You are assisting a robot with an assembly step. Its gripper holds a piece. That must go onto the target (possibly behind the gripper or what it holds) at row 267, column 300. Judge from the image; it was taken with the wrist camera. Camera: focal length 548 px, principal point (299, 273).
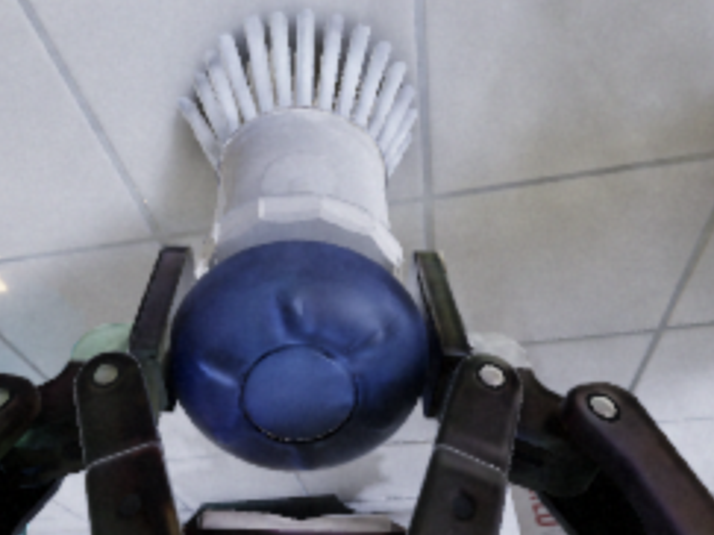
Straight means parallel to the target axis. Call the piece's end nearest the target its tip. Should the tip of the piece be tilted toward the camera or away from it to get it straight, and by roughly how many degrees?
Toward the camera, 25°
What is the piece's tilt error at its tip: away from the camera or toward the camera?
The tip is off by 25° away from the camera.
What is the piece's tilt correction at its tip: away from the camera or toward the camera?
The tip needs 25° toward the camera.
